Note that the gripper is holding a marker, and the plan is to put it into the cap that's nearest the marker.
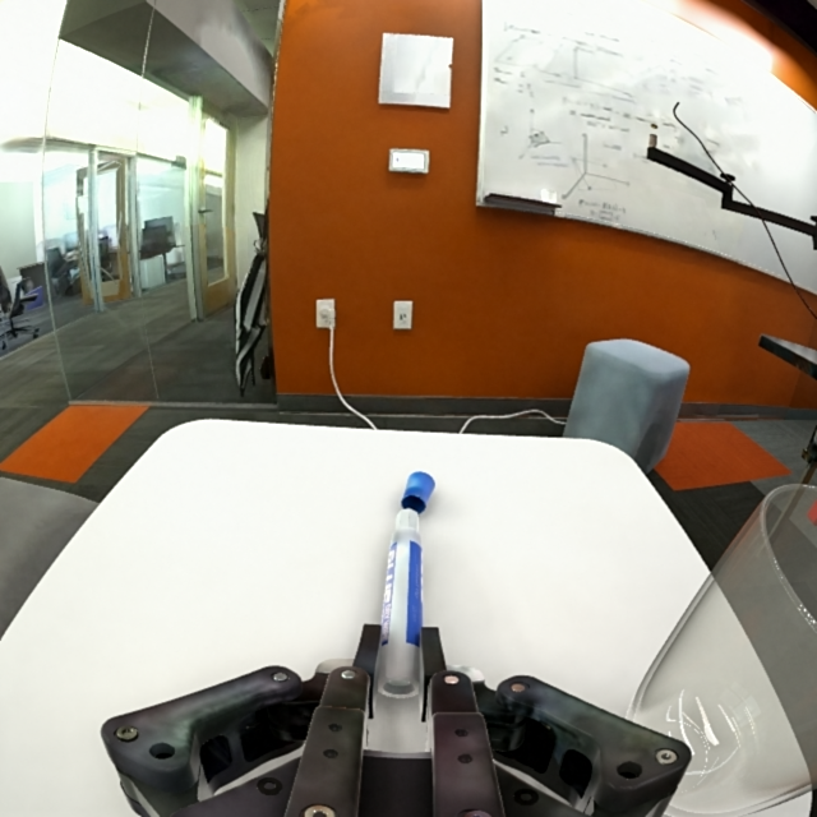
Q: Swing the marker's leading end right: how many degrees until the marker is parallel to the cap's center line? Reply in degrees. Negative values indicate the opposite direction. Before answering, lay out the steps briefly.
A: Leading end at (407, 517)
50 mm back along its center line: (404, 578)
If it were straight, that would be at (383, 581)
The difference has a component of 18.7 px right
At about 2.09 px/mm, that's 18.7 / 2.09 = 8.9 mm
Its tail end leans asin(8.9 / 50) = 10° that way, so its leading end points left
=> +10

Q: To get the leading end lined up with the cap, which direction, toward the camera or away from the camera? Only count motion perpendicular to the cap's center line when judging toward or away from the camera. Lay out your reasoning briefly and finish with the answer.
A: Leading end at (407, 517), cap at (413, 504)
Gap along the axis ≈ 17.1 mm
Pushed straight in, it lands at (414, 499)
Its miss has a component of 4.8 px toward the camera
Scale that way ≈ 1.24 px/mm
Offset = 4.8 / 1.24 = 3.9 mm
=> away

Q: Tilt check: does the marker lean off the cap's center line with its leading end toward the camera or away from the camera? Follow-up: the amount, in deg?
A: away, 7 degrees

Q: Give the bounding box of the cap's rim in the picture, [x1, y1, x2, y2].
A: [402, 495, 424, 513]

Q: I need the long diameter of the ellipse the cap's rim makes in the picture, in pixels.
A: 23 px

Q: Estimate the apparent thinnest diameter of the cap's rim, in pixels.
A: 17 px

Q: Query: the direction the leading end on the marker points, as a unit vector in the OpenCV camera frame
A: [0.03, -0.36, 0.93]
